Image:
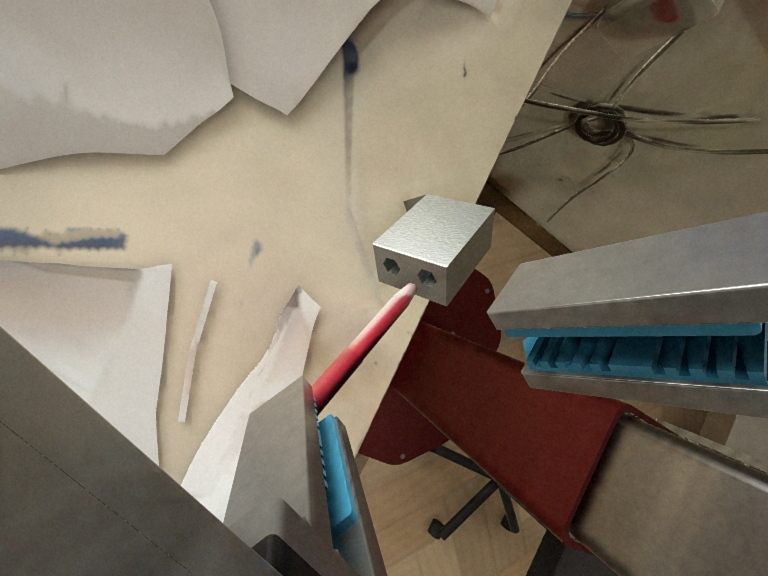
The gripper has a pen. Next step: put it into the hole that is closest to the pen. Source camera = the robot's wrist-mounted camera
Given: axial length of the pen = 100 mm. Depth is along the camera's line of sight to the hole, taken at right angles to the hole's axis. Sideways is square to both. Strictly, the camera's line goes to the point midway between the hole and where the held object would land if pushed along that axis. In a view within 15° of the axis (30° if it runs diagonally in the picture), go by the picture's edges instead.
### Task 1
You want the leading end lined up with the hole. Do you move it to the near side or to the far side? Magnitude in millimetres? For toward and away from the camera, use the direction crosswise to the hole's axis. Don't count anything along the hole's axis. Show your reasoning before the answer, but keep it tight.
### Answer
Leading end at (415, 284), hole at (426, 278)
Gap along the axis ≈ 2.1 mm
Pushed straight in, it lands at (417, 281)
Its miss has a component of 8.6 px to the far side
Scale that way ≈ 1.3 px/mm
Offset = 8.6 / 1.3 = 6.6 mm
=> 6.6 mm to the near side
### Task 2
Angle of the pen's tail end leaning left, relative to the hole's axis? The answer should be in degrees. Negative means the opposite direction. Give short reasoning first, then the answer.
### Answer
Leading end at (415, 284)
50 mm back along its center line: (355, 354)
If it were straight, that would be at (354, 354)
The difference has a component of 0.3 px right
At about 2.39 px/mm, that's 0.3 / 2.39 = 0.1 mm
Its tail end leans asin(0.1 / 50) = 0° that way
=> 0
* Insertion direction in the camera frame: [0.56, -0.60, 0.57]
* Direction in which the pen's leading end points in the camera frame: [0.56, -0.59, 0.58]
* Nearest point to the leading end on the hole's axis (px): (424, 280)
